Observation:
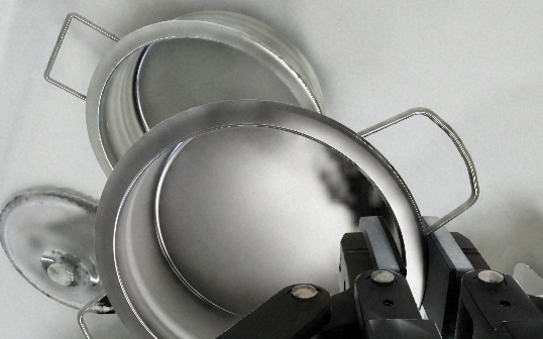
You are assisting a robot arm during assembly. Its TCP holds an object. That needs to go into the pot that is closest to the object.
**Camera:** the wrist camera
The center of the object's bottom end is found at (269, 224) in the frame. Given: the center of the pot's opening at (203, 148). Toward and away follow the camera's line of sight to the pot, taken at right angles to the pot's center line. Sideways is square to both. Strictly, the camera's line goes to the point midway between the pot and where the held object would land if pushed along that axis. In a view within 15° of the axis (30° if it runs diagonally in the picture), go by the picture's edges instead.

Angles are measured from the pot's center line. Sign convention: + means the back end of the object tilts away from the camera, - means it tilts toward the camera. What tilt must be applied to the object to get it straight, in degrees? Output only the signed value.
+14
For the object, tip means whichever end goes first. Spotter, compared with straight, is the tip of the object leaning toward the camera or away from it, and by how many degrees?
Away from the camera, 14°
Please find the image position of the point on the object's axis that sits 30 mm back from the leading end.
(254, 267)
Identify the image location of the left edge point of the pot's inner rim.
(100, 98)
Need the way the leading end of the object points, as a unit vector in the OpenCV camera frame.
[0.14, -0.37, 0.92]
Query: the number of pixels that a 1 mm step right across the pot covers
2.6
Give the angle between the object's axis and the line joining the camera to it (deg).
26°
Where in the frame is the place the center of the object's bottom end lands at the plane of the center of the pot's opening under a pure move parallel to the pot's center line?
(285, 177)
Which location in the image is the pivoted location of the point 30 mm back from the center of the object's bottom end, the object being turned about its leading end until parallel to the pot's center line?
(247, 286)
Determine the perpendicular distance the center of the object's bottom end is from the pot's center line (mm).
33.8 mm
